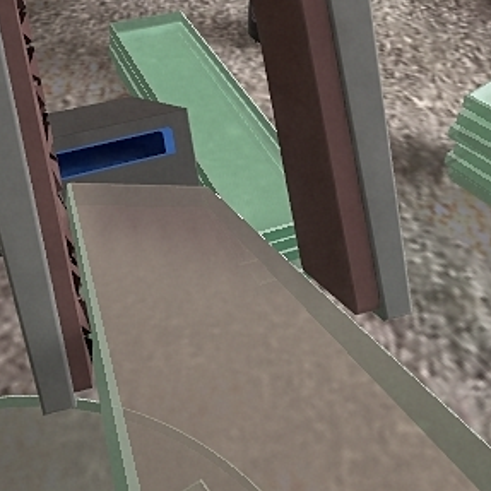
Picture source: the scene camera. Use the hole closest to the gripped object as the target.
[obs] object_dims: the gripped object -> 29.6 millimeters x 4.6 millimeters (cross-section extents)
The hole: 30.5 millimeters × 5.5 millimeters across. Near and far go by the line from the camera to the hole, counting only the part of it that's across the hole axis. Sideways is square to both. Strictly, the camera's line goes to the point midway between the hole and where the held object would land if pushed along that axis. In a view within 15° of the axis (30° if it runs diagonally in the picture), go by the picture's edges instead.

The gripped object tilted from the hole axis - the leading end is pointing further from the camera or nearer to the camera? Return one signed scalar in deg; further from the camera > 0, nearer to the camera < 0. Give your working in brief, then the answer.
Leading end at (139, 195)
50 mm back along its center line: (182, 266)
If it were straight, that would be at (236, 254)
The difference has a component of 39.5 px nearer to the camera
At about 6.21 px/mm, that's 39.5 / 6.21 = 6.4 mm
Its tail end leans asin(6.4 / 50) = 7° that way, so its leading end points further from the camera
Answer: 7
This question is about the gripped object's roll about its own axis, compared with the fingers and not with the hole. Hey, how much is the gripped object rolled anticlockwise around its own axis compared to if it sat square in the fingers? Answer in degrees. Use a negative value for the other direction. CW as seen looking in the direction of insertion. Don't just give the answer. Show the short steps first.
Across its leading end, its midline runs from (66, 193) to (209, 196)
Square in the fingers, that would run from (67, 211) to (208, 179)
So it's rolled about 15° clockwise
Answer: -15
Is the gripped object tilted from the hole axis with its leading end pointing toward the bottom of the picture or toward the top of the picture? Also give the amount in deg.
up, 6°
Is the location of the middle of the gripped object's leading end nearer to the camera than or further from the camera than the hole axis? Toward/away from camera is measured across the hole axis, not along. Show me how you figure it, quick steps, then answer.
Leading end at (139, 195), hole at (102, 156)
Gap along the axis ≈ 21.1 mm
Pushed straight in, it lands at (112, 179)
Its miss has a component of 20.7 px further from the camera
Scale that way ≈ 4.18 px/mm
Offset = 20.7 / 4.18 = 5.0 mm
Answer: further
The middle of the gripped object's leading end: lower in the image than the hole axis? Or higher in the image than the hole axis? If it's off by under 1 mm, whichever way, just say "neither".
lower
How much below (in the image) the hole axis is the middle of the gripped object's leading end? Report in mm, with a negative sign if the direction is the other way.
3.3
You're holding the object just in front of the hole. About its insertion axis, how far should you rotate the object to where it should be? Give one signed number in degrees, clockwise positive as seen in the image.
-14°
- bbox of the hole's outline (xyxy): [34, 130, 166, 183]
